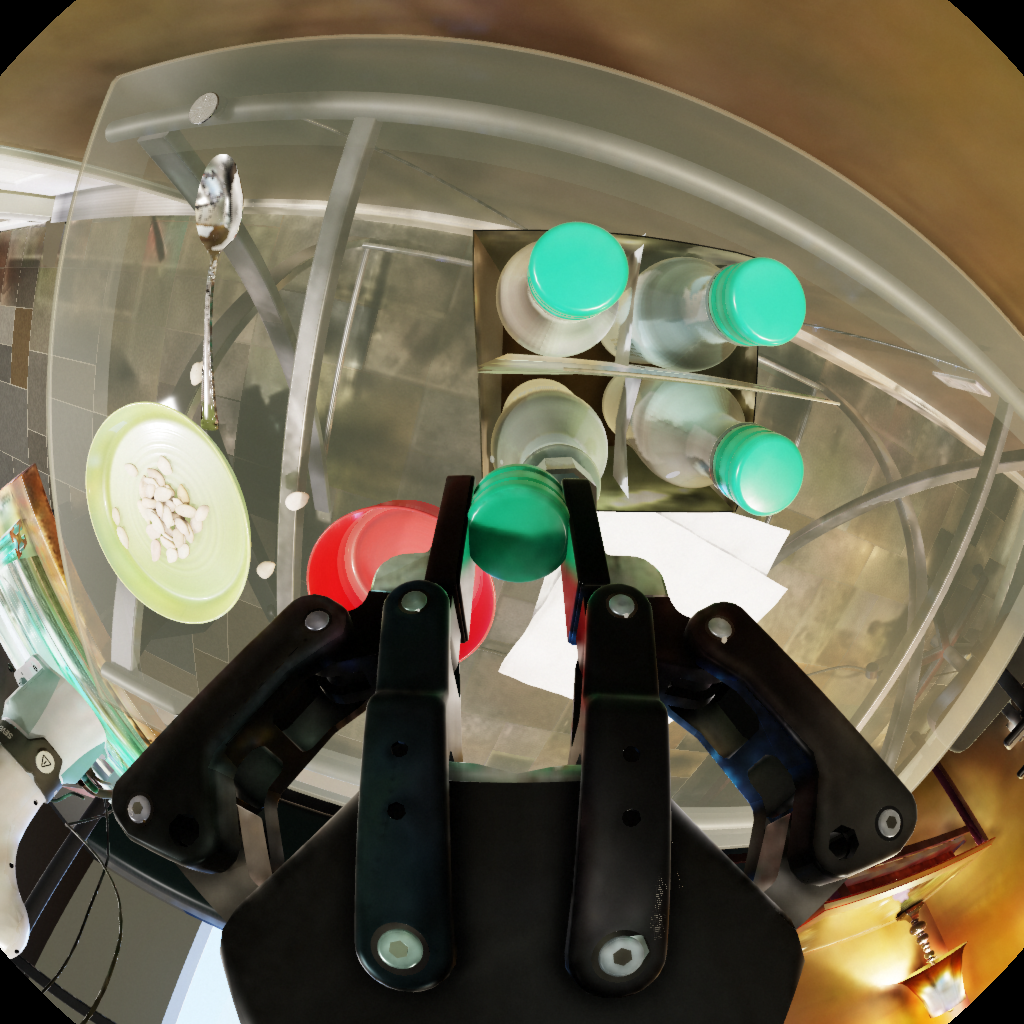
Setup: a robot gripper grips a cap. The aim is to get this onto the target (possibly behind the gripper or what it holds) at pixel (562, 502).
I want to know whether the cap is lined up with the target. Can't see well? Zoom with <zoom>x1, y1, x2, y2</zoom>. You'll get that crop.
<zoom>400, 370, 640, 610</zoom>
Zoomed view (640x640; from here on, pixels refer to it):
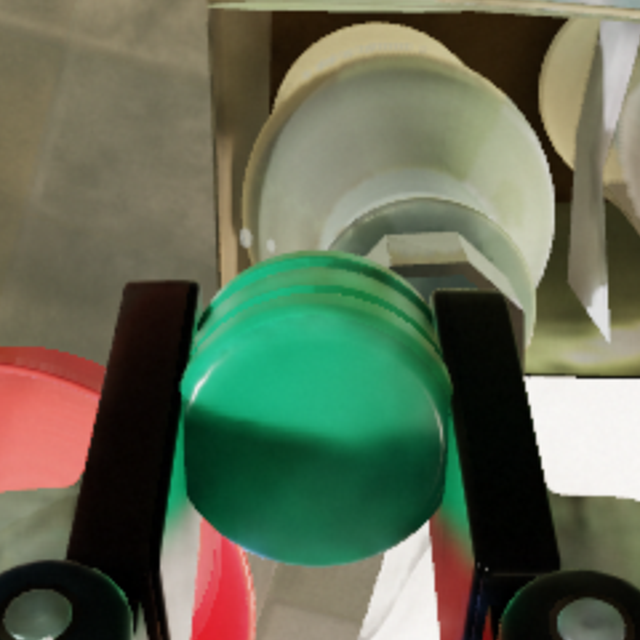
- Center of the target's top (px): (433, 353)
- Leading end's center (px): (318, 372)
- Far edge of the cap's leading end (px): (335, 487)
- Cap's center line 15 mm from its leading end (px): (315, 442)
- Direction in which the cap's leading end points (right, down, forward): [0.03, -0.40, 0.91]
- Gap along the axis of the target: 7.0 mm
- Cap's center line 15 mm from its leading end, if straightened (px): (318, 432)
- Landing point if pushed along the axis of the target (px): (318, 349)
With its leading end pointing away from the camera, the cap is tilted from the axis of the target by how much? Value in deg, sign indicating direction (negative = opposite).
-3
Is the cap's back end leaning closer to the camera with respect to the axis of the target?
No
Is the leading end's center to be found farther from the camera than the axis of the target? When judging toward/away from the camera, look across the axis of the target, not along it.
No
